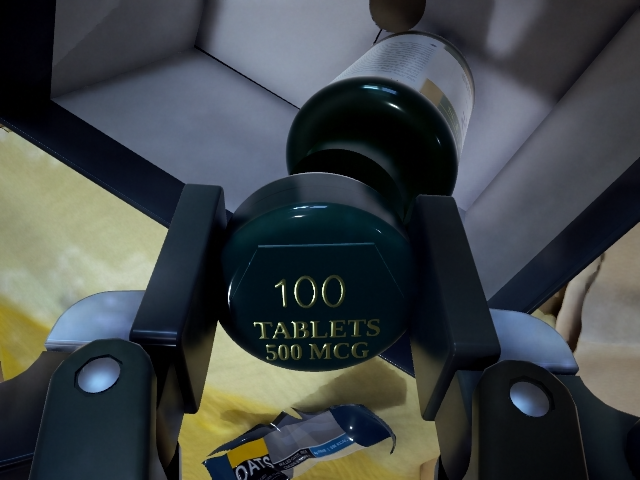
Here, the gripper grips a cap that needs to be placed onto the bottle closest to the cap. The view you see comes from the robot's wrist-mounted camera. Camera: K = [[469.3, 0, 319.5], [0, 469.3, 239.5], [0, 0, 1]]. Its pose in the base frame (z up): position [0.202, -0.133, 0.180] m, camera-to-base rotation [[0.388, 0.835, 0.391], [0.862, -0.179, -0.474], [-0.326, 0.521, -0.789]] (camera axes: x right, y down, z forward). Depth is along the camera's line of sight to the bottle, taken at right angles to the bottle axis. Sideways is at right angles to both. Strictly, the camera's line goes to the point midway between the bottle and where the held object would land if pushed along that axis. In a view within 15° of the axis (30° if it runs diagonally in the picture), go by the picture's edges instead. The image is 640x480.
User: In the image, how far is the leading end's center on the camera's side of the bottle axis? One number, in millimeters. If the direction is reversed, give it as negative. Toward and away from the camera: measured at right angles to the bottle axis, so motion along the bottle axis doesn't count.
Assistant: -0.2

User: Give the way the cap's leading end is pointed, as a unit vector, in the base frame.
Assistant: [-0.13, -0.33, -0.93]

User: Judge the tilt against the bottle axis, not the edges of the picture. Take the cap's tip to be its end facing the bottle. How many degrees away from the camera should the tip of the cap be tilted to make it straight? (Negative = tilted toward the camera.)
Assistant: -11°

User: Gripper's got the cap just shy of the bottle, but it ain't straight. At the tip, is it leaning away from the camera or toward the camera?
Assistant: Away
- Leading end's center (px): (315, 255)
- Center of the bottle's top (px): (342, 207)
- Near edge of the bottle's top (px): (371, 158)
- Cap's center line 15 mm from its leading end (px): (317, 301)
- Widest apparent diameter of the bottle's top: 125 px
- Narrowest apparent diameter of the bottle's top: 104 px
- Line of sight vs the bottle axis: 33°
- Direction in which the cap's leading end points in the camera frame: [-0.03, -0.53, 0.85]
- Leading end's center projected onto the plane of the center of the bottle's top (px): (343, 209)
